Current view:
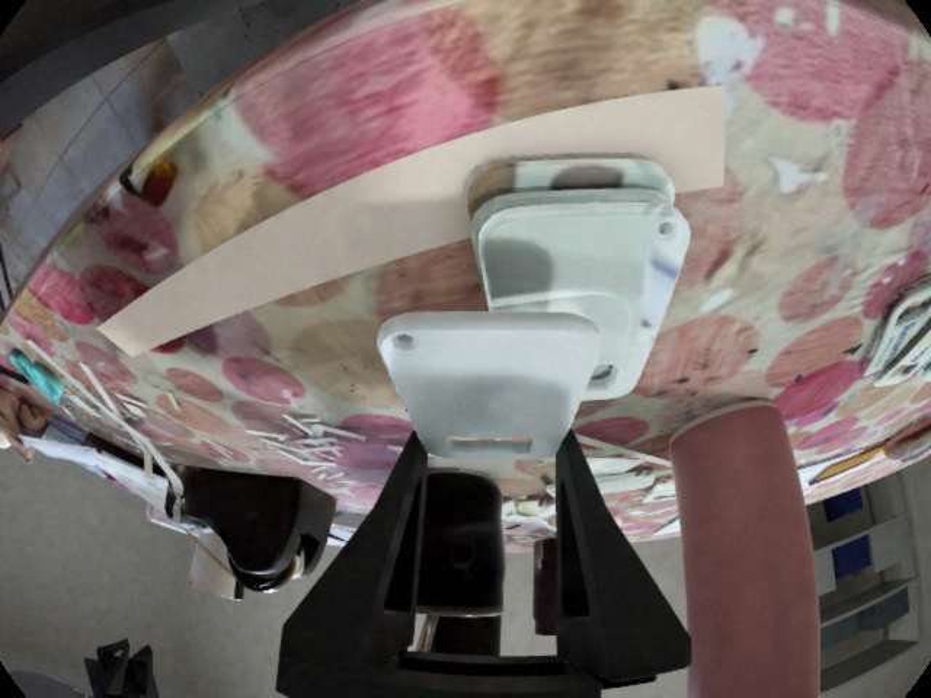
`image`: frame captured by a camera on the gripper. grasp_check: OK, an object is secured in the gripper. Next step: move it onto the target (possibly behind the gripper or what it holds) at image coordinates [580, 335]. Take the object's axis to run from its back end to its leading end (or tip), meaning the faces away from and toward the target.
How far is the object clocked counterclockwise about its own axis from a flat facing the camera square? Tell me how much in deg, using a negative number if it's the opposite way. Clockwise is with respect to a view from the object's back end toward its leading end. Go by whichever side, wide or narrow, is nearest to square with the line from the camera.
1
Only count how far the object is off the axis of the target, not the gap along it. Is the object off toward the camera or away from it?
away
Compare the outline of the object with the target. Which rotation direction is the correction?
Counterclockwise
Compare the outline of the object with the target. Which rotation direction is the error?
Clockwise
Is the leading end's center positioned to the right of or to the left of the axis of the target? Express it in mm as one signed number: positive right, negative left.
-25.6
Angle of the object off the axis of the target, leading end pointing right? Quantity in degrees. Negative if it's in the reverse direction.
1
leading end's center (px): (490, 400)
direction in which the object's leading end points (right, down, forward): [0.05, -0.82, 0.57]
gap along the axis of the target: 16.9 mm
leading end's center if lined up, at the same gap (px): (588, 388)
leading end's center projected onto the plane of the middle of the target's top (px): (491, 348)
